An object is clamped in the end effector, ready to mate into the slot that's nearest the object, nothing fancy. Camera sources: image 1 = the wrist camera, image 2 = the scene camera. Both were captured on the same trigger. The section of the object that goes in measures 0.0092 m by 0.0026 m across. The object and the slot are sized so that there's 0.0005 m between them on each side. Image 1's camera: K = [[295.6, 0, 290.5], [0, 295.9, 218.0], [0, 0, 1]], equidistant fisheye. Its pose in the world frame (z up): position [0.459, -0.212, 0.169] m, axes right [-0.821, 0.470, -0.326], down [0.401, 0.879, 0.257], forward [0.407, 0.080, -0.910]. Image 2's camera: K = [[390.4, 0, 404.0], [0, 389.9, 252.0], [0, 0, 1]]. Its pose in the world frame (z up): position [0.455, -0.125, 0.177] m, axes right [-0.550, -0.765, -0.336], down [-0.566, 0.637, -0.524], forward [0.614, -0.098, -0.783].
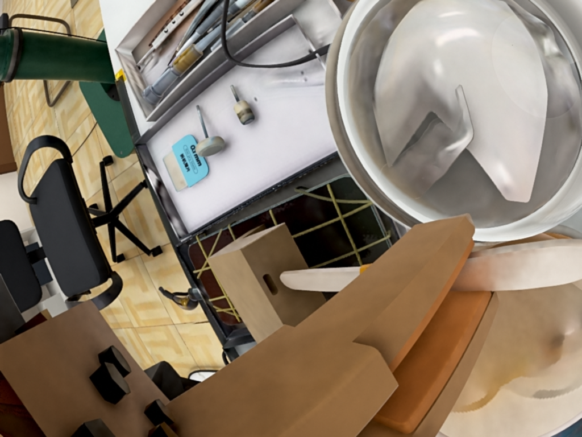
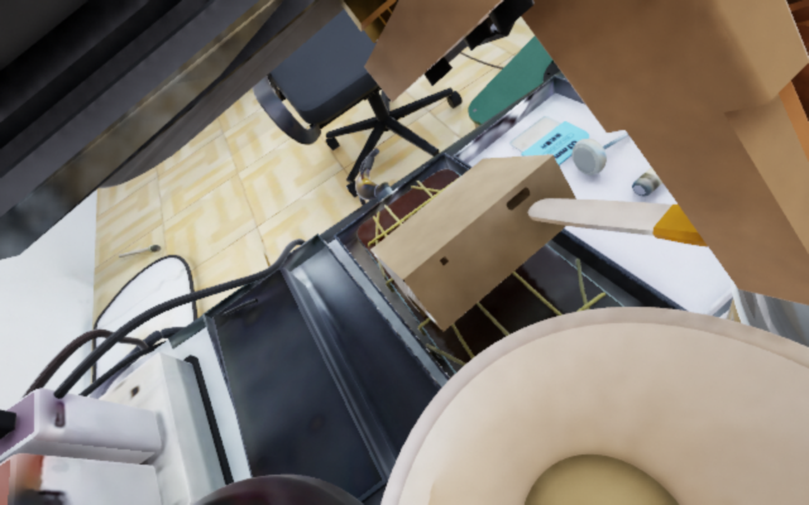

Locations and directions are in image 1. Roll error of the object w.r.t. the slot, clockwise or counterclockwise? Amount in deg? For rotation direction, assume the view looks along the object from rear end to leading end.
9° counterclockwise
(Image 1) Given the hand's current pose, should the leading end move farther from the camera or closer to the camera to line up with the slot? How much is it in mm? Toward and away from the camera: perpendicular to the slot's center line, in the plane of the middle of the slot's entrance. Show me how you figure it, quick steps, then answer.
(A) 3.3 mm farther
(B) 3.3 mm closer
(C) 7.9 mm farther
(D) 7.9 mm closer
Image 1: leading end at (283, 280), slot at (270, 284)
Image 2: leading end at (532, 209), slot at (518, 198)
Let g be the gap along the axis, d the offset away from image 1's camera, and s the offset downward in image 1
s ≈ -1.6 mm
In image 1 it looks 5.5 mm out along the axis: 0.46 g + 0.89 d + 0.01 s = 5.5
In image 2 it looks 2.8 mm across the axis (down is positive): 0.97 d + 0.24 s = 2.8
Solving: g = 5.6 mm, d = 3.3 mm
=> B
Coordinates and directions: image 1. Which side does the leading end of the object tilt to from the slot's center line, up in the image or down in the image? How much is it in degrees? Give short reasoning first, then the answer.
Leading end at (283, 280)
50 mm back along its center line: (365, 277)
If it were straight, that would be at (372, 274)
The difference has a component of 3.1 px down in the image
At about 3.56 px/mm, that's 3.1 / 3.56 = 0.9 mm
Its rear end leans asin(0.9 / 50) = 1° that way, so its leading end points up in the image
=> 1° up
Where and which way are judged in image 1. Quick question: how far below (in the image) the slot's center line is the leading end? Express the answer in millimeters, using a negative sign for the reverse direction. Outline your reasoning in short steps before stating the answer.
Leading end at (283, 280), slot at (270, 284)
Gap along the axis ≈ 5.7 mm
Pushed straight in, it lands at (277, 280)
Its miss has a component of 3.6 px up in the image
Scale that way ≈ 2.3 px/mm
Offset = 3.6 / 2.3 = 1.6 mm
=> -1.6
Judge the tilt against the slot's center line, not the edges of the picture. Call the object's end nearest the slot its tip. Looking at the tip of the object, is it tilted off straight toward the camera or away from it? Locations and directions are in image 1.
Away
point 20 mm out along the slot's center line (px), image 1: (295, 283)
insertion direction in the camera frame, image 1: [-0.52, 0.20, 0.83]
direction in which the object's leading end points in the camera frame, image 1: [-0.47, 0.19, 0.86]
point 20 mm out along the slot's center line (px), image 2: (555, 203)
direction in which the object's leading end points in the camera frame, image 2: [-0.26, -0.15, 0.95]
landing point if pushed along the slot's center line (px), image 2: (522, 207)
